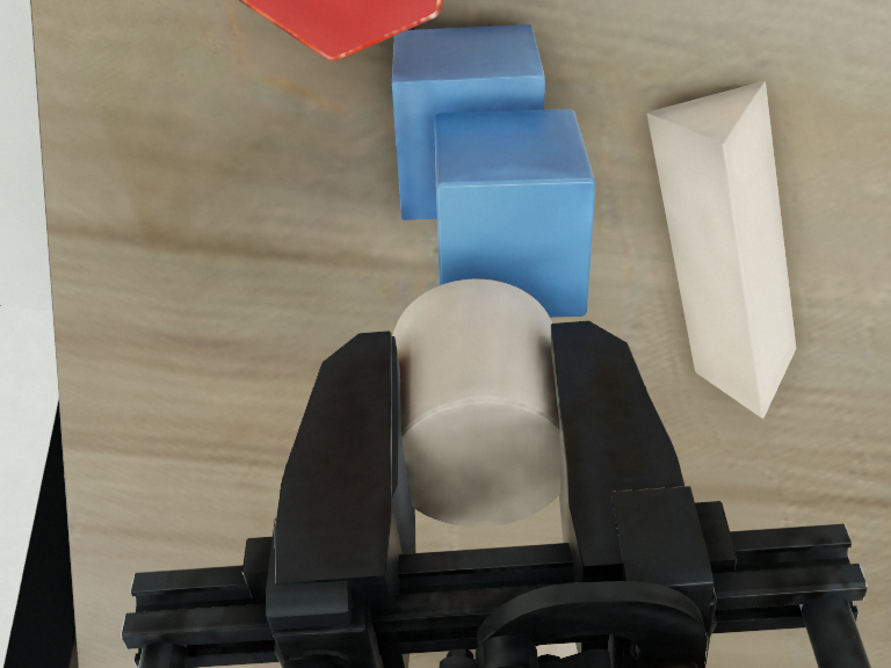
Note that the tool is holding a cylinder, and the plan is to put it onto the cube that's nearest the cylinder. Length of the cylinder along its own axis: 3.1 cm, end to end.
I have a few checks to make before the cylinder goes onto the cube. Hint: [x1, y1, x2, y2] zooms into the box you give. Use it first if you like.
[240, 70, 750, 580]
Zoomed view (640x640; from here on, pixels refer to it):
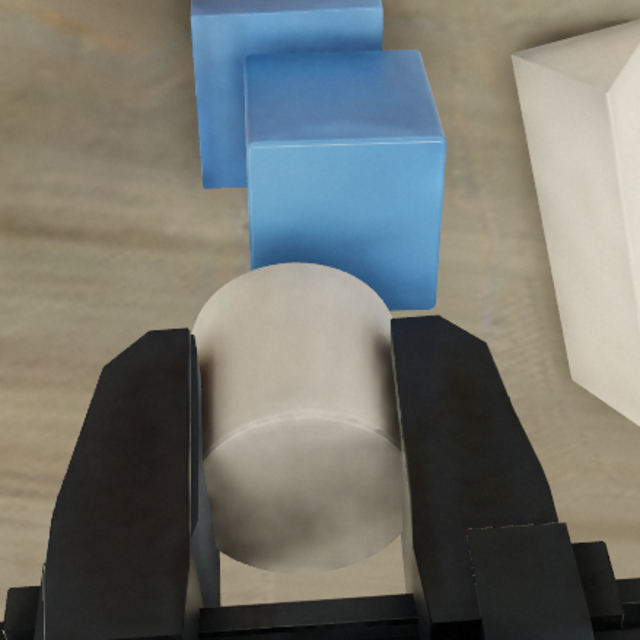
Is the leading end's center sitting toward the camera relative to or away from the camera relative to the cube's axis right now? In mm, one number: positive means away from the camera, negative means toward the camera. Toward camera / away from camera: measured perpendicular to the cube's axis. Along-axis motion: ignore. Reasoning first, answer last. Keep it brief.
Leading end at (293, 342), cube at (345, 231)
Gap along the axis ≈ 7.1 mm
Pushed straight on, it lands at (291, 314)
Its miss has a component of 76.8 px away from the camera
Scale that way ≈ 5.85 px/mm
Offset = 76.8 / 5.85 = 13.1 mm
=> 13.1
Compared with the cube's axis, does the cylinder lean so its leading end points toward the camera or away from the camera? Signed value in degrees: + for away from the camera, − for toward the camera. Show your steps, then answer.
If it were straight, the cylinder would be seen about 36° from end-on
It's seen about 40° from end-on
Its rear end leans 40 - 36 = 4° away from the camera, so its leading end points toward the camera
=> -4
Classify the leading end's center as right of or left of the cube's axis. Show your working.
Leading end at (293, 342), cube at (345, 231)
Gap along the axis ≈ 7.1 mm
Pushed straight on, it lands at (291, 314)
Its miss has a component of 62.3 px left
Scale that way ≈ 6.99 px/mm
Offset = 62.3 / 6.99 = 8.9 mm
=> Left
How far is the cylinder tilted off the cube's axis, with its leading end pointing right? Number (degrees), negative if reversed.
0
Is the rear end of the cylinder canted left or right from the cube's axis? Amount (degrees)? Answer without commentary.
0 deg
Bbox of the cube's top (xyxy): [245, 136, 449, 317]
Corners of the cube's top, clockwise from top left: (245, 142), (449, 136), (437, 312), (250, 317)
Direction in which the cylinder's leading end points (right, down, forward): [-0.02, -0.63, 0.78]
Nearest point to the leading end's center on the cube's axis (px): (349, 258)
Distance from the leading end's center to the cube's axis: 15.9 mm
